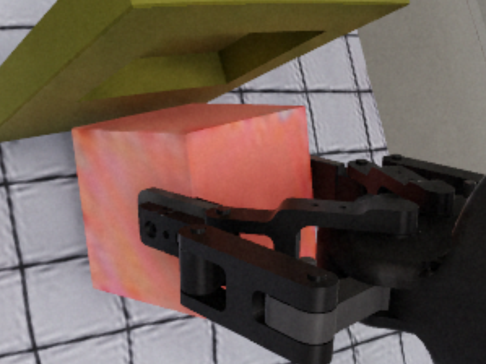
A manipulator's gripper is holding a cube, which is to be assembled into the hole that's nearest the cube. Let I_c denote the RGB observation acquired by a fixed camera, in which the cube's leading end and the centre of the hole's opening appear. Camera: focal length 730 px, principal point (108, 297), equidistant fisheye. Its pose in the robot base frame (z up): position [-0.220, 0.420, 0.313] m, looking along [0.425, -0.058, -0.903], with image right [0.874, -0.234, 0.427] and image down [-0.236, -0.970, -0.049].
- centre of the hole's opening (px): (200, 64)
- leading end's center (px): (189, 115)
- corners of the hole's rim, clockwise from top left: (75, 102), (162, 37), (332, 30), (225, 84)
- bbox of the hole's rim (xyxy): [75, 30, 332, 102]
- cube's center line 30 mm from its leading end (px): (197, 185)
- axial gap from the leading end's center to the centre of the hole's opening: 13.3 mm
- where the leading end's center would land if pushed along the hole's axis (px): (181, 84)

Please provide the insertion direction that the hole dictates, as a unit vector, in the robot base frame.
[0.00, 1.00, 0.00]

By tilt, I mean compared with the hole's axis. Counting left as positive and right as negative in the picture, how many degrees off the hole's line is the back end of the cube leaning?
8°

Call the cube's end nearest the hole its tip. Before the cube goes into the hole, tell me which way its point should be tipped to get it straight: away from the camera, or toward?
Away

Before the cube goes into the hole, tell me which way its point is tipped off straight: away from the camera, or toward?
Toward

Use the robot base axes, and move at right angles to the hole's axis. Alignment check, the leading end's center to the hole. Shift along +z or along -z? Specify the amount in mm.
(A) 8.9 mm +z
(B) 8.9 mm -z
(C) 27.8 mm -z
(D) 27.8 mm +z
D

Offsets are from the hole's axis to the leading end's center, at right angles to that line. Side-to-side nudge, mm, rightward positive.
8.9 mm

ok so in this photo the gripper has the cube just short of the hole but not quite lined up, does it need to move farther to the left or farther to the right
farther to the right

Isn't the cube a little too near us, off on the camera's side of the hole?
No

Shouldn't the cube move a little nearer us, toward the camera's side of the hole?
Yes

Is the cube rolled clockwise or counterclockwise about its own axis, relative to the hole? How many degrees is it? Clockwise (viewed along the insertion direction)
clockwise, 9 deg

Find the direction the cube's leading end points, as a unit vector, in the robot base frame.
[-0.04, 0.95, 0.30]
